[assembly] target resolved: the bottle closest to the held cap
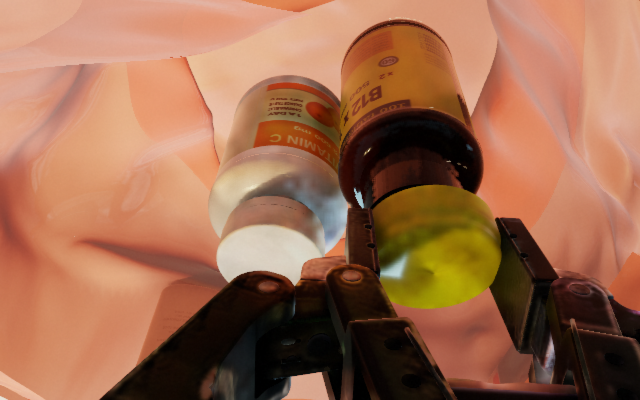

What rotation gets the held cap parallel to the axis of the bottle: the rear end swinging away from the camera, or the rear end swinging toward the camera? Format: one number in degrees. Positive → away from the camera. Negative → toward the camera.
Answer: -4.2
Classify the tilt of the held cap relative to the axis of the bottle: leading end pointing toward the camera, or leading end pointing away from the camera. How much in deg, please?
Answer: toward, 4.2°
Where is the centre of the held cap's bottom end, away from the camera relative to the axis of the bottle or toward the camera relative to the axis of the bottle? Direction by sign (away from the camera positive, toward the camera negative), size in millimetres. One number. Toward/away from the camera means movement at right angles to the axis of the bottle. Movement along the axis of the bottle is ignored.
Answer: +0.7
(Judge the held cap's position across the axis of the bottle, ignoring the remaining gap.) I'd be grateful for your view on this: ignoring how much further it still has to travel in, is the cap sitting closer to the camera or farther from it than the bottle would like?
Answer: farther
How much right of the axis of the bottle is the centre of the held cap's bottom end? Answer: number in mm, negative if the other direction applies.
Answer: +2.8
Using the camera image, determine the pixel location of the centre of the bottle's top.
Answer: [417, 225]
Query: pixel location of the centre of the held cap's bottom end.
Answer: [427, 233]
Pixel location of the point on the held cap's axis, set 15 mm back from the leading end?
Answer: [433, 272]
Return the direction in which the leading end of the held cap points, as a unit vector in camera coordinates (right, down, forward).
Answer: [0.03, -0.69, 0.72]
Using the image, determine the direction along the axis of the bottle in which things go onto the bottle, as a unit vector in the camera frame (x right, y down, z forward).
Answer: [0.04, -0.64, 0.77]
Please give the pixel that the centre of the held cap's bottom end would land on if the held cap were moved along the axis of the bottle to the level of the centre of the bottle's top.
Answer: [426, 226]
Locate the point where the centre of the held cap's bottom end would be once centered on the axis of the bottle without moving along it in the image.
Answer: [418, 232]
